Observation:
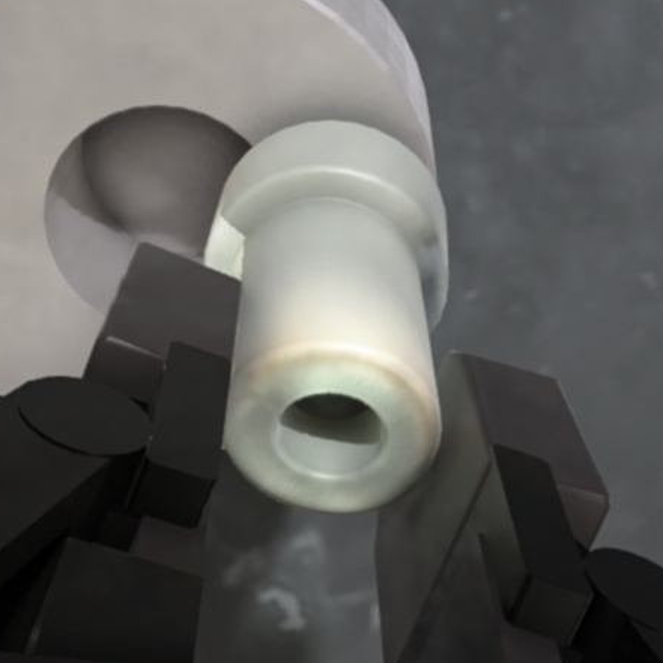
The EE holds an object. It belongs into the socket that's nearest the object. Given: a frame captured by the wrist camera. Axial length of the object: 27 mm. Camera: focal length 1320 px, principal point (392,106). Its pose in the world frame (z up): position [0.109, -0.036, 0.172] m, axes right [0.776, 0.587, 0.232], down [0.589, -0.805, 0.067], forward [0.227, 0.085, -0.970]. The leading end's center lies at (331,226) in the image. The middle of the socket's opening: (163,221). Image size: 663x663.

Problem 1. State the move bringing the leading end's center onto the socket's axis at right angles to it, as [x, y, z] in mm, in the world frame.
[-11.2, -9.6, -3.5]
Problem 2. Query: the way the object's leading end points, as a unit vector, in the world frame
[-0.01, 0.40, -0.92]
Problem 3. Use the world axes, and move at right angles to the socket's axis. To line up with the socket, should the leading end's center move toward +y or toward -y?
-y
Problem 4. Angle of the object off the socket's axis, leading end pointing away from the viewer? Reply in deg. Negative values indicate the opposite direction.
-3.4
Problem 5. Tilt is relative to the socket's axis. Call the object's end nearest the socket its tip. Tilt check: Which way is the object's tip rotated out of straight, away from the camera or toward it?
The tip is rotated 3.4° toward the camera.
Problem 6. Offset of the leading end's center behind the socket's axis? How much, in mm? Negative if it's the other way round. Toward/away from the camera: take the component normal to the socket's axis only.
-4
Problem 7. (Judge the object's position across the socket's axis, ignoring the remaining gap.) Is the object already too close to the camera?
Yes
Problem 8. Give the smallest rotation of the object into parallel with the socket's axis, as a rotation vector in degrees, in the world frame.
[-4, 0, 0]
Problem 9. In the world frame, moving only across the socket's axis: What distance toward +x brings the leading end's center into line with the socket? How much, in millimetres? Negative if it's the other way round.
-11
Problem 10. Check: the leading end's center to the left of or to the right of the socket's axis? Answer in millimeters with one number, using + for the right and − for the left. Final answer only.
15
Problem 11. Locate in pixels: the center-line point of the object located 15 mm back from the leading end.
(320,319)
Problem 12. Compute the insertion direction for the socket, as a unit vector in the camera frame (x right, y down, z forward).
[-0.02, -0.34, 0.94]
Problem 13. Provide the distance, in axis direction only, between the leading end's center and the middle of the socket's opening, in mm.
3
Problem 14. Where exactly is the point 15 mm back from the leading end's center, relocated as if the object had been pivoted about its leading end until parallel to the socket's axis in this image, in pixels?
(326,310)
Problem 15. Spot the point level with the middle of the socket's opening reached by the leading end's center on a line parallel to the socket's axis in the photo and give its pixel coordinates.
(332,212)
